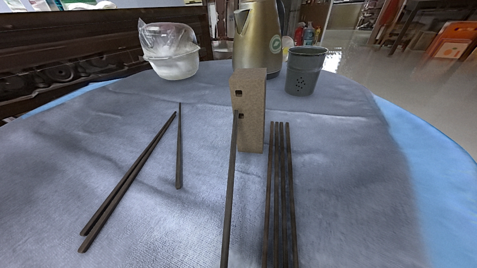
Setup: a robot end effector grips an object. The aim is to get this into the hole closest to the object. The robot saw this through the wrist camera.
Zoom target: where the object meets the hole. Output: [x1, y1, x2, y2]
[190, 60, 290, 160]
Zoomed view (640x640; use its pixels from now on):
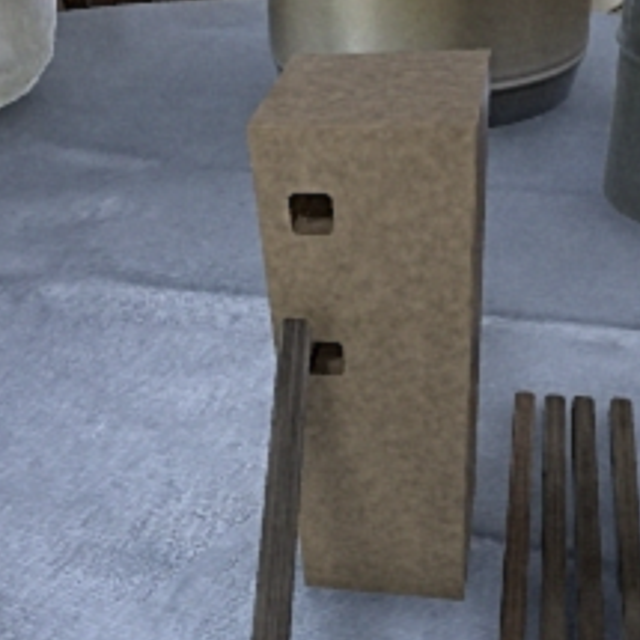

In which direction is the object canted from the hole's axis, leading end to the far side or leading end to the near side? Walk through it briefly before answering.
Leading end at (296,325)
50 mm back along its center line: (278,543)
If it were straight, that would be at (230,489)
The difference has a component of 43.4 px to the far side
At about 4.23 px/mm, that's 43.4 / 4.23 = 10.3 mm
Its tail end leans asin(10.3 / 50) = 12° that way, so its leading end points to the near side
Answer: near side

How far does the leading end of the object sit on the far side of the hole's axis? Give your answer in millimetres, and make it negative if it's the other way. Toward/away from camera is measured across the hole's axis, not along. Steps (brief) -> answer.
Leading end at (296,325), hole at (324,358)
Gap along the axis ≈ 3.1 mm
Pushed straight in, it lands at (299,316)
Its miss has a component of 30.1 px to the near side
Scale that way ≈ 4.07 px/mm
Offset = 30.1 / 4.07 = 7.4 mm
Answer: -7.4
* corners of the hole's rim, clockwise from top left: (302,340), (342,341), (345,375), (306,374)
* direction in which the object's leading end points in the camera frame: [0.05, -0.83, 0.56]
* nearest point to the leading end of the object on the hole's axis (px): (321,366)
